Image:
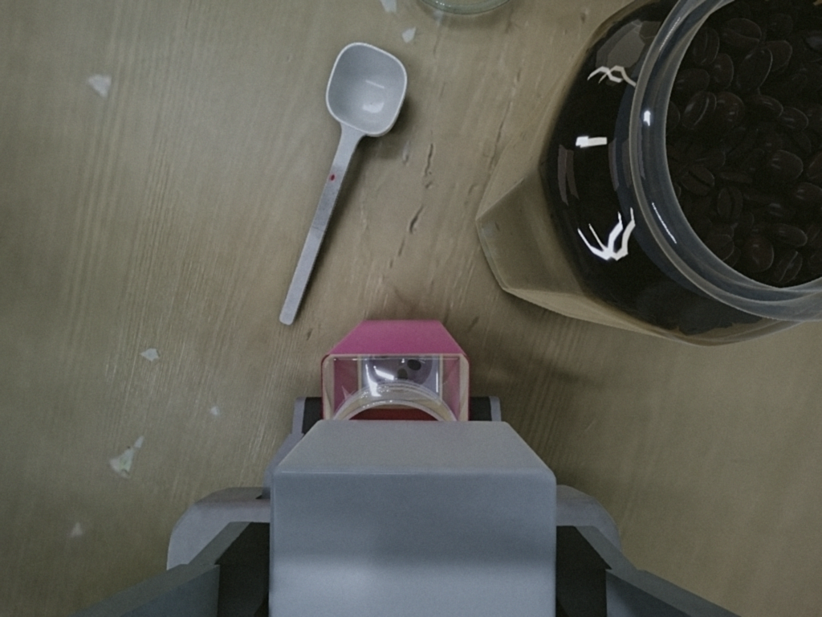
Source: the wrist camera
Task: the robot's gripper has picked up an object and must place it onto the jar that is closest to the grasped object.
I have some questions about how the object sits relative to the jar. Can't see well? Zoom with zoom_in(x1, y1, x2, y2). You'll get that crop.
zoom_in(200, 257, 560, 617)
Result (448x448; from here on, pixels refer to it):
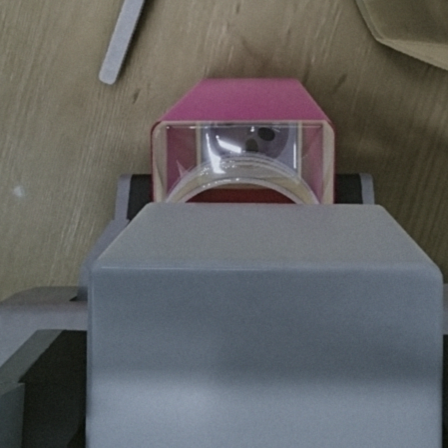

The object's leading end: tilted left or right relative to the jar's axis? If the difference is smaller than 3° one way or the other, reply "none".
none

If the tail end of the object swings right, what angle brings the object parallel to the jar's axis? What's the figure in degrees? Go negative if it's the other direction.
1.0

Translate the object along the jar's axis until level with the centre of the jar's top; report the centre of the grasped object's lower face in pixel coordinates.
[263, 315]

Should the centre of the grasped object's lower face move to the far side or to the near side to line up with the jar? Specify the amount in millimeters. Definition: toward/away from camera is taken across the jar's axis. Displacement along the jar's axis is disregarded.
near side, 11.4 mm

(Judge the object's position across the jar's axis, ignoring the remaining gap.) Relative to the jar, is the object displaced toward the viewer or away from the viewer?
Away from the viewer

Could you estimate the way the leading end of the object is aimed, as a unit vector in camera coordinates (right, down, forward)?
[0.00, 0.01, 1.00]

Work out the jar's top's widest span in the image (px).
186 px

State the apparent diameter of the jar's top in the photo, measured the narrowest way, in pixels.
178 px

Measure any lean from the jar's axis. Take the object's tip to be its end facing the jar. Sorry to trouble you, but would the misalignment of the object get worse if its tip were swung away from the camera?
Yes

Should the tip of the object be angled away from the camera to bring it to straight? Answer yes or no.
no

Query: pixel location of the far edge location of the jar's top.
[238, 357]

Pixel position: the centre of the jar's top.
[240, 268]

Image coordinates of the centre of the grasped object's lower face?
[263, 326]

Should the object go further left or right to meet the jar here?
left

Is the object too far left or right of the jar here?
right
